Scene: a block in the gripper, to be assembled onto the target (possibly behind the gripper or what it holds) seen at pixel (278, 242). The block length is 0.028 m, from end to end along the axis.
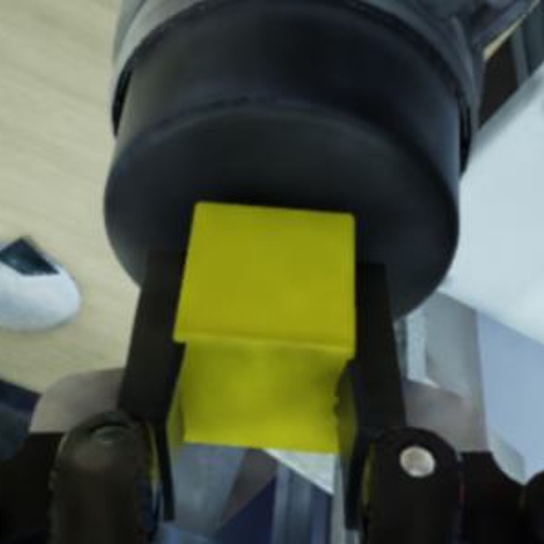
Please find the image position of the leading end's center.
(274, 261)
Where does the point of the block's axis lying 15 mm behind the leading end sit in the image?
(267, 329)
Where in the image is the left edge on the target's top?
(105, 223)
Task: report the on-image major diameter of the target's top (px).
350
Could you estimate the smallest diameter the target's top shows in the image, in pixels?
241
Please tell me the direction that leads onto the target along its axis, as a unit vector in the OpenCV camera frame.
[0.08, -0.64, 0.77]
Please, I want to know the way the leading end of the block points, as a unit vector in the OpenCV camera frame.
[0.07, -0.62, 0.78]
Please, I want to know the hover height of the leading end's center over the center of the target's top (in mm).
4.9
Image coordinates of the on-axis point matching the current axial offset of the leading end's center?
(276, 263)
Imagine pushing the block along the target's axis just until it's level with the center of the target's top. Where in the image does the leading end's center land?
(276, 240)
